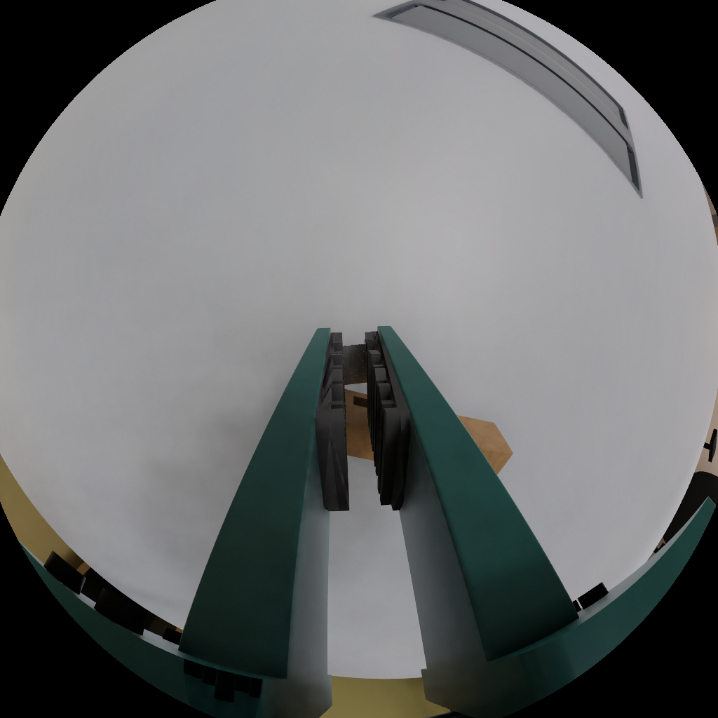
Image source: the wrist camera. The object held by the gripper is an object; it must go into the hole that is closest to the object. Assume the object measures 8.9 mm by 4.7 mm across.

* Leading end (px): (353, 380)
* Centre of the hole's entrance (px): (367, 403)
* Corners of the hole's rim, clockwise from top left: (353, 395), (380, 402), (380, 411), (353, 404)
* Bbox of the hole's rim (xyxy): [353, 395, 380, 411]
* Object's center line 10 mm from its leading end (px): (352, 352)
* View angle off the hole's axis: 58°
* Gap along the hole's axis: 7.9 mm
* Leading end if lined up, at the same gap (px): (373, 384)
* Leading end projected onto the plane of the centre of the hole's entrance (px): (347, 399)
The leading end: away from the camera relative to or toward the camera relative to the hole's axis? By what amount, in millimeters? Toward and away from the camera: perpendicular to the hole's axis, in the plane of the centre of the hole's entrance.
Toward, 1.8 mm
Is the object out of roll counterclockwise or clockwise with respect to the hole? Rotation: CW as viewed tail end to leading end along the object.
Counterclockwise
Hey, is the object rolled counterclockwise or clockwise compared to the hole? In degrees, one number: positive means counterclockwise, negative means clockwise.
+12
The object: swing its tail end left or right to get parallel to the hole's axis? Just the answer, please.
Right
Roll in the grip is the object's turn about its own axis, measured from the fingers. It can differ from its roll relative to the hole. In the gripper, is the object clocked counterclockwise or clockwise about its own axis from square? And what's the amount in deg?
Counterclockwise, 9°
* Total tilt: 17°
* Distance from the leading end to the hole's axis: 7.1 mm
